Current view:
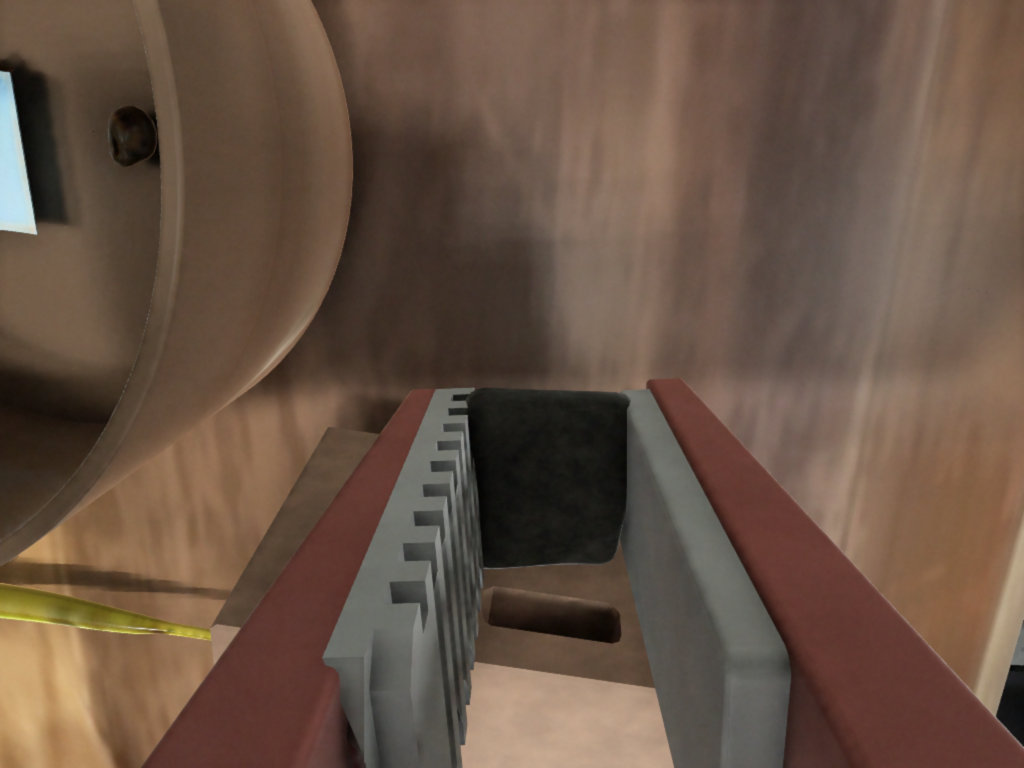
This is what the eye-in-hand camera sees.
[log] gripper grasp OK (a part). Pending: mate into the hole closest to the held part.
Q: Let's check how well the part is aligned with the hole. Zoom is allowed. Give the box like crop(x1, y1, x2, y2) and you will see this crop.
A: crop(320, 250, 740, 670)
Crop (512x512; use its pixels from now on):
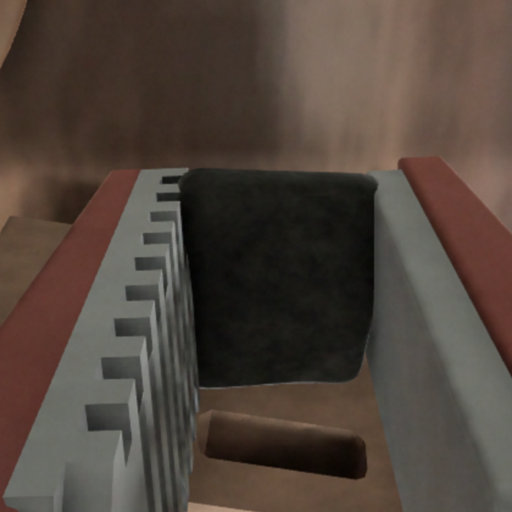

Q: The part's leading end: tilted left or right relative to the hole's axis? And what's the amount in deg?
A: Right, 6°

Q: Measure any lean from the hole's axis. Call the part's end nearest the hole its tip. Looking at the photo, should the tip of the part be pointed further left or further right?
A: It should be pointed further left.

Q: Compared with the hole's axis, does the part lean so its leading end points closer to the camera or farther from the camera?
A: Farther

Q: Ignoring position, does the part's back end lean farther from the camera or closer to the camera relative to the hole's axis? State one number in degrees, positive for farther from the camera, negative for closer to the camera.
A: -4

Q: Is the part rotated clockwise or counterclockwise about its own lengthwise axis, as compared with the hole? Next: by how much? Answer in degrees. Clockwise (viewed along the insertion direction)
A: Counterclockwise, 4°

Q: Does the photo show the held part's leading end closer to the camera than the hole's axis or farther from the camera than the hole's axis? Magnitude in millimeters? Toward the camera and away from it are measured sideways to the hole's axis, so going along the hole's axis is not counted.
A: Closer, 2.8 mm

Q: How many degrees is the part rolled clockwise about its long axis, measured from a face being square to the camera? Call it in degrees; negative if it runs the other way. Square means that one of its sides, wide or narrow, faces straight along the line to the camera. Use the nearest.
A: -5

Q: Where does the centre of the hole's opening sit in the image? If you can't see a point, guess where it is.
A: (281, 443)

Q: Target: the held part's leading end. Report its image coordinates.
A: (273, 376)

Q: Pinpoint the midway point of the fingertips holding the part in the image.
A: (279, 267)

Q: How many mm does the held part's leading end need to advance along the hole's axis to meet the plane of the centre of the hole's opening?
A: 10.8 mm

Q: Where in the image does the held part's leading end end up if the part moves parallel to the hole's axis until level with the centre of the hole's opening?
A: (256, 459)

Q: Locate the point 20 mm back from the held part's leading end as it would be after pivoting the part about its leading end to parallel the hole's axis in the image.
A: (312, 189)
